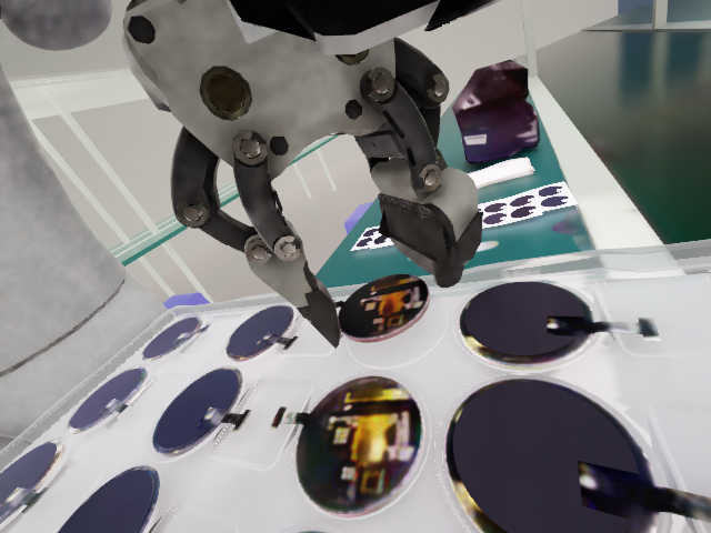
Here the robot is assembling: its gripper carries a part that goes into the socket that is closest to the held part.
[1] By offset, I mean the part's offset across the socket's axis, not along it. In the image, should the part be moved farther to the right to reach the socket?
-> Yes
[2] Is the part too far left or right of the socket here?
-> left
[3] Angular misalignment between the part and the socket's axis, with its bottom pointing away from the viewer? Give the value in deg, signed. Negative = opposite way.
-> -1
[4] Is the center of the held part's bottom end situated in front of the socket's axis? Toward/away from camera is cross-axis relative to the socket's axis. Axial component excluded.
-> no
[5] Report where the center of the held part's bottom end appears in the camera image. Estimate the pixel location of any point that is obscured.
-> (383, 307)
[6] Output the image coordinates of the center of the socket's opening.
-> (393, 324)
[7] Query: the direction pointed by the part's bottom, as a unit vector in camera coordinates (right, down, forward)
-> [0.40, 0.81, 0.43]
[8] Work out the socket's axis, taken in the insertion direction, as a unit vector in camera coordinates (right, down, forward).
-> [0.38, 0.81, 0.44]
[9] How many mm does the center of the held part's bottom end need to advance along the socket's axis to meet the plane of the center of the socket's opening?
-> 7 mm
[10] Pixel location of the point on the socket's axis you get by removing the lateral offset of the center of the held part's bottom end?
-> (389, 313)
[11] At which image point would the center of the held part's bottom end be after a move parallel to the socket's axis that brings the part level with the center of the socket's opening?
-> (388, 317)
